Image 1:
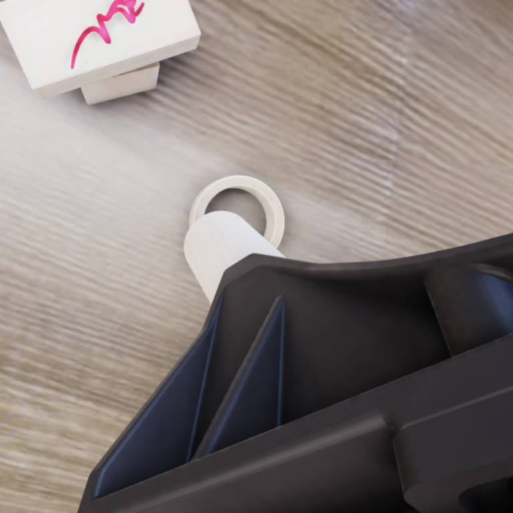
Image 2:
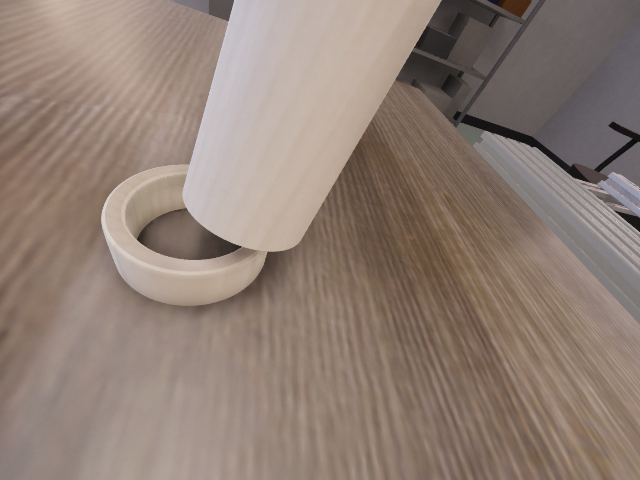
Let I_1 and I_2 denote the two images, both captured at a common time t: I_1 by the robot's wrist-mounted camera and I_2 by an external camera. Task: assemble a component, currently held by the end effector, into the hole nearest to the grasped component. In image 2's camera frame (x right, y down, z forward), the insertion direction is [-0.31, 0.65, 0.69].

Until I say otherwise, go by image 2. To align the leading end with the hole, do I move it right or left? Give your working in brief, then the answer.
Leading end at (248, 209), hole at (197, 209)
Gap along the axis ≈ 8.8 mm
Pushed straight in, it lands at (244, 233)
Its miss has a component of 48.9 px right
Scale that way ≈ 3.93 px/mm
Offset = 48.9 / 3.93 = 12.4 mm
Answer: Left
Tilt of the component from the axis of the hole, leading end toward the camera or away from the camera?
Toward
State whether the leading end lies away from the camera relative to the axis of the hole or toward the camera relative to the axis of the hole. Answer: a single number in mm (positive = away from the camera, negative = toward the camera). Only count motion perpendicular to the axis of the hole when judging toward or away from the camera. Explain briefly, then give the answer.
Image 2: leading end at (248, 209), hole at (197, 209)
Image 1: leading end at (219, 245), hole at (240, 222)
Let g be the gap along the axis, d the offset away from image 2's camera, and s the offset to the right in image 2
s ≈ 12.4 mm
In image 2 it looks 0.4 mm out along the axis: 0.73 g + 0.68 d - 0.07 s = 0.4
In image 1 it looks -8.1 mm out along the axis: 0.22 g + 0.95 d - 0.24 s = -8.1
Solving: g = 8.6 mm, d = -7.4 mm
Answer: -7.4
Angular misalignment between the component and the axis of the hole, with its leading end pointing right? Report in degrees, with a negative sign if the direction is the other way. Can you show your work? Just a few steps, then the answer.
Leading end at (248, 209)
30 mm back along its center line: (301, 87)
If it were straight, that would be at (270, 82)
The difference has a component of 36.5 px right
At about 5.55 px/mm, that's 36.5 / 5.55 = 6.6 mm
Its tail end leans asin(6.6 / 30) = 13° that way, so its leading end points left
Answer: -13
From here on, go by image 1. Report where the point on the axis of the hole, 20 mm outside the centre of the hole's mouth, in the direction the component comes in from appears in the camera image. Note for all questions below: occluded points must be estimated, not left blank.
(250, 223)
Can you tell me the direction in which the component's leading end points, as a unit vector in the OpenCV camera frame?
[-0.33, -0.35, 0.88]
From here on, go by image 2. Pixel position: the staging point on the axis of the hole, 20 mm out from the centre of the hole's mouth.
(196, 143)
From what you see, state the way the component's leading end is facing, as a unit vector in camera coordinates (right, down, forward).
[-0.47, 0.74, 0.48]
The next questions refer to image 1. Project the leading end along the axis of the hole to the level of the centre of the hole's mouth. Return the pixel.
(215, 243)
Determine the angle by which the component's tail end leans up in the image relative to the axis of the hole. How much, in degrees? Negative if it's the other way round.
-15
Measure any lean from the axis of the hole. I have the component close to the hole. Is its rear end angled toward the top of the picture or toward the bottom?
Bottom
